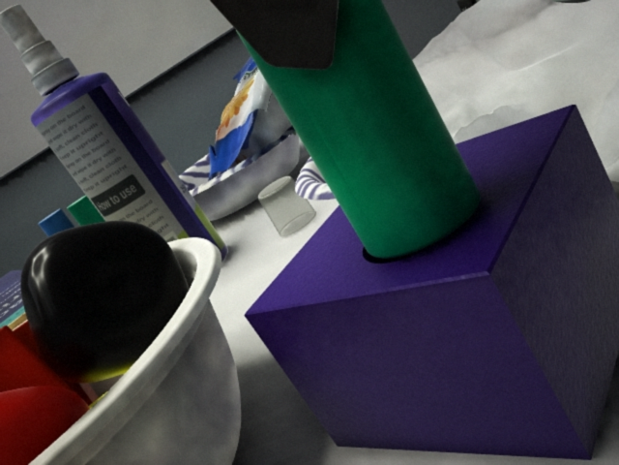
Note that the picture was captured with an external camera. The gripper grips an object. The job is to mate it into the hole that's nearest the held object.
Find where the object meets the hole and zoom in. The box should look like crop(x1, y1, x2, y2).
crop(220, 30, 580, 390)
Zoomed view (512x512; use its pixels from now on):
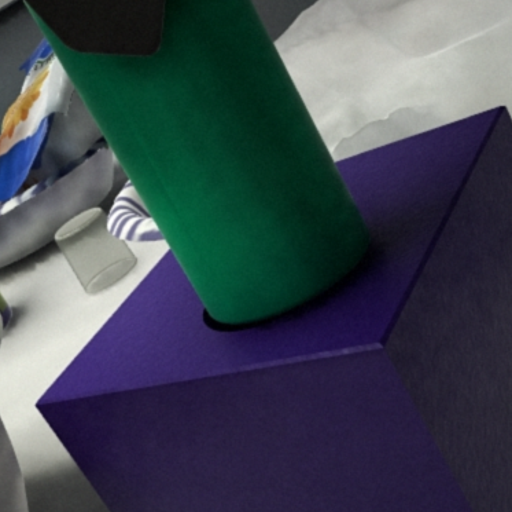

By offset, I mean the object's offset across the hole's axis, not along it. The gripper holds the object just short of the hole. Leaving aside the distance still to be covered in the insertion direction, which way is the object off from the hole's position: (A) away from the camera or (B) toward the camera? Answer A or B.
B

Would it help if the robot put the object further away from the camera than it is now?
Yes

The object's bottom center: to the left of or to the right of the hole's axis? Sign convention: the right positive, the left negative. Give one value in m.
+0.001
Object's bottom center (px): (288, 273)
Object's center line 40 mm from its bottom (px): (168, 56)
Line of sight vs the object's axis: 69 degrees
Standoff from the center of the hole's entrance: 0.001 m
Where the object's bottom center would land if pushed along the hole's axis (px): (291, 279)
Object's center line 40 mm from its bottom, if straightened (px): (165, 57)
